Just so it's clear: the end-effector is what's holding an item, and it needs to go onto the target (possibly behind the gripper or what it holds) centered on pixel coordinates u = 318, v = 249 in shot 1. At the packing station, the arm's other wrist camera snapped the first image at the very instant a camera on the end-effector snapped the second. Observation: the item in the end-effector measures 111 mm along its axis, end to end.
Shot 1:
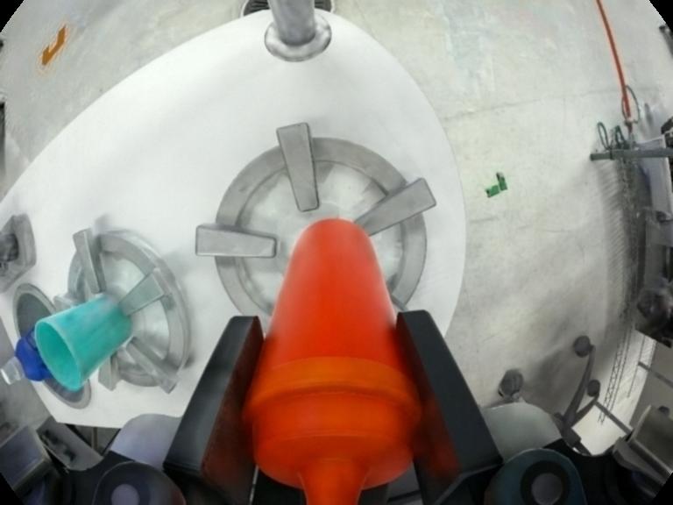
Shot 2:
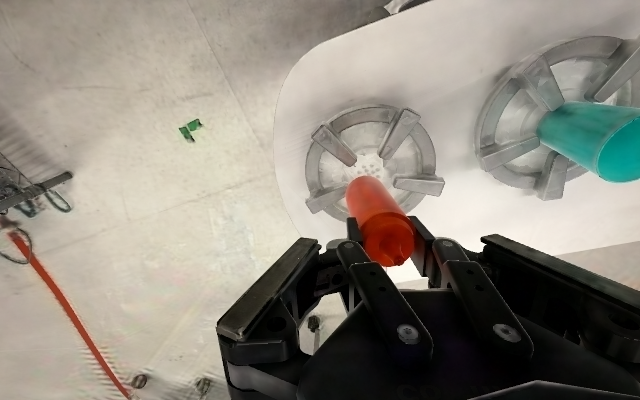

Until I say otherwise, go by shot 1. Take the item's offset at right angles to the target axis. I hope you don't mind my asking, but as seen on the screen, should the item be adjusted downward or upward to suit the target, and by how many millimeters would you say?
Downward, 3.4 mm

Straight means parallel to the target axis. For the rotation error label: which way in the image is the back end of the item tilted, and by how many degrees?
Left, 2°

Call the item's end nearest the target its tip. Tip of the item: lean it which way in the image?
Left

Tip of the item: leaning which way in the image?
Right

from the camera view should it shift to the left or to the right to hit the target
to the left

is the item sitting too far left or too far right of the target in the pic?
too far right

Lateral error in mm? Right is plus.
7.6 mm

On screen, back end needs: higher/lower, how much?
Higher, 13°

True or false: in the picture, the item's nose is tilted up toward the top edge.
True
